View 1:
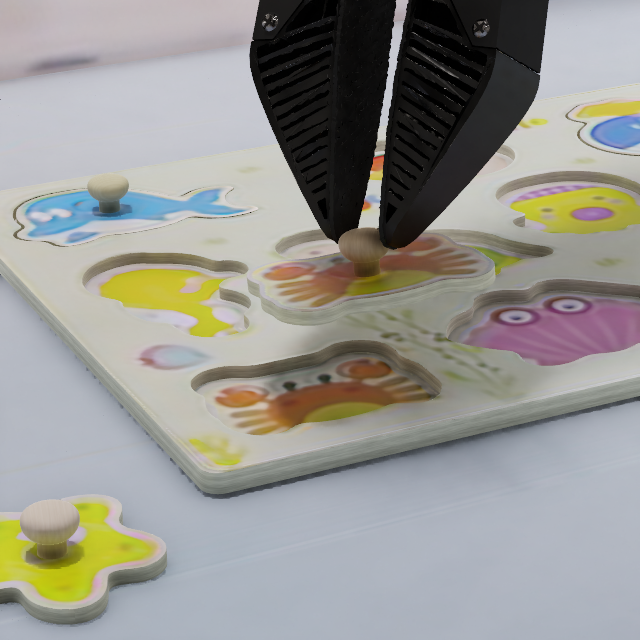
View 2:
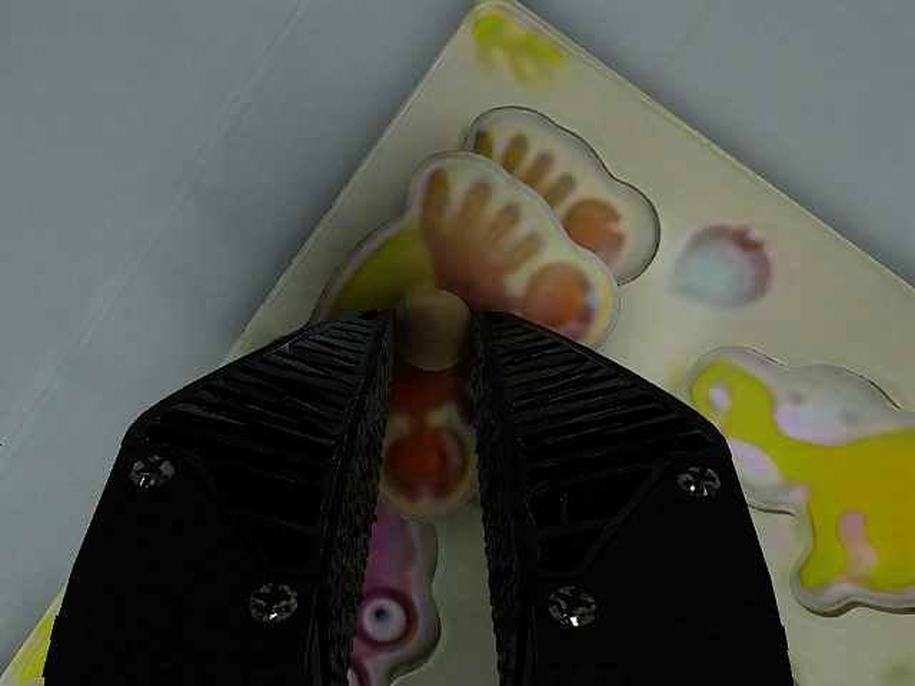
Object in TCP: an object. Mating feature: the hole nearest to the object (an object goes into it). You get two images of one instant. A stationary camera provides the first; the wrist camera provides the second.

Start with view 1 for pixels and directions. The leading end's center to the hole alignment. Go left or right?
Left

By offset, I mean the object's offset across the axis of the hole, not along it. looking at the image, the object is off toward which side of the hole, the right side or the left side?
the right side

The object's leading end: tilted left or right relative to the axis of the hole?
Right

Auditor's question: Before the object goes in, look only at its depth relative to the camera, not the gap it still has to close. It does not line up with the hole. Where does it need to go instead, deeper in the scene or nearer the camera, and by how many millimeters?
Nearer the camera, 4.9 mm

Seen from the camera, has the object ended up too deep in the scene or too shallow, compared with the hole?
Too deep

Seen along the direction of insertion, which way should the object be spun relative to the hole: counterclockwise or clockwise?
It should be spun counterclockwise.

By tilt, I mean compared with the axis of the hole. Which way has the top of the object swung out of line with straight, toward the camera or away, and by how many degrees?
Away from the camera, 3°

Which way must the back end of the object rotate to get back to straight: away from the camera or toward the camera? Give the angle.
Toward the camera, 3°
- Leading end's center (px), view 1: (368, 283)
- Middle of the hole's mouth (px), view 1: (314, 384)
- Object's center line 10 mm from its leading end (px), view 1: (365, 246)
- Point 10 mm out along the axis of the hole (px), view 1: (313, 349)
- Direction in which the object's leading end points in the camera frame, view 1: [0.10, 0.94, 0.33]
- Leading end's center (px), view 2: (439, 338)
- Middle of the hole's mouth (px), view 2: (502, 273)
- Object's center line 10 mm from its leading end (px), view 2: (440, 342)
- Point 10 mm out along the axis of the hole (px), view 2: (501, 272)
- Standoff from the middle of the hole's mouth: 25.7 mm
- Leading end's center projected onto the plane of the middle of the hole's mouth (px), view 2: (450, 330)
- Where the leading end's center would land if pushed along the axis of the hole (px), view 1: (370, 375)

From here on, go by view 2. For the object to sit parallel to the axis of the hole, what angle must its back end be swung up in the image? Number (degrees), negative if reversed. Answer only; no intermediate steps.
1

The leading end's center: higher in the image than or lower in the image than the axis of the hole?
Lower

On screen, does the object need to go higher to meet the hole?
Yes
